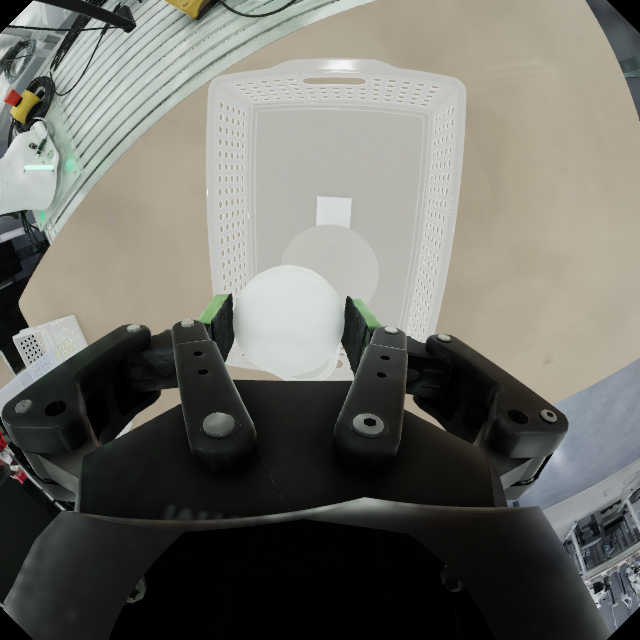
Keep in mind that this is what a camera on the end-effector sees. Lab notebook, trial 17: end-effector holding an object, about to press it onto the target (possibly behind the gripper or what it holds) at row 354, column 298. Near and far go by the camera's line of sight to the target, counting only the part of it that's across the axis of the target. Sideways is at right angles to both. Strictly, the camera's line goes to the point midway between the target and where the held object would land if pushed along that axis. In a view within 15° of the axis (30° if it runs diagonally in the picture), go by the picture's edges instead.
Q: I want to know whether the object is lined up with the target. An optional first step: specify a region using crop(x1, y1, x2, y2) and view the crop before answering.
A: crop(100, 130, 430, 460)
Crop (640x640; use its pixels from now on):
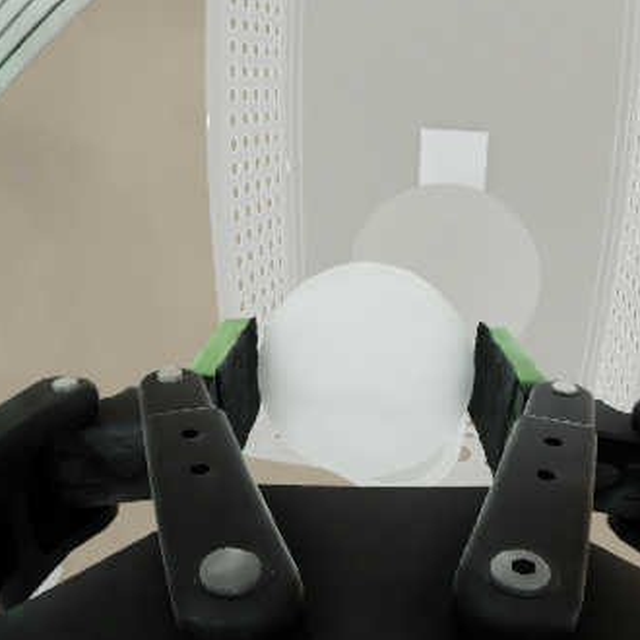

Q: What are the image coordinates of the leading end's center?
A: (365, 364)

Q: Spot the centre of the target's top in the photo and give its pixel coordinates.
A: (385, 435)

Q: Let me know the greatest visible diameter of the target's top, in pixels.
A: 153

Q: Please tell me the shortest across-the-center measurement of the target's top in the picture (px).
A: 125

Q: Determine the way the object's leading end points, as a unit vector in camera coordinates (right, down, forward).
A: [-0.11, -0.26, 0.96]

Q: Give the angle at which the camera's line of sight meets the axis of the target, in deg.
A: 35

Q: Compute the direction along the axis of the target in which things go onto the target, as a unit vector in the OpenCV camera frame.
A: [0.14, -0.44, 0.89]

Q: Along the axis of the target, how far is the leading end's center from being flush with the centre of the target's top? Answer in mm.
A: 9.8 mm

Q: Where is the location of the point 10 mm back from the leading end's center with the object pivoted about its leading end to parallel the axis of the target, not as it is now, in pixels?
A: (356, 382)

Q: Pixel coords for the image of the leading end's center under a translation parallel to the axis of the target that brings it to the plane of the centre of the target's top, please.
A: (373, 348)

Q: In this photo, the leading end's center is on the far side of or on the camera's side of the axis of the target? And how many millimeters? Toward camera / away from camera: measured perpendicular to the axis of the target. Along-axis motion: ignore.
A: 24.8 mm to the camera's side

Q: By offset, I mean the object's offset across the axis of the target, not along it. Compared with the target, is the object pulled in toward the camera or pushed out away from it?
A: Pulled in

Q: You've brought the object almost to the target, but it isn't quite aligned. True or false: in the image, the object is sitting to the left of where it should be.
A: True

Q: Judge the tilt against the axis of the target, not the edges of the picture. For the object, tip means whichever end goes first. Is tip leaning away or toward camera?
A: away

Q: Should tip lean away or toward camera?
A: toward

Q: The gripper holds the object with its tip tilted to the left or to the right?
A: The tip is tilted to the left.

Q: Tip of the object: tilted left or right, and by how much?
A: Left by 9°

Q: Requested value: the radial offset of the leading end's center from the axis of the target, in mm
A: 27.9
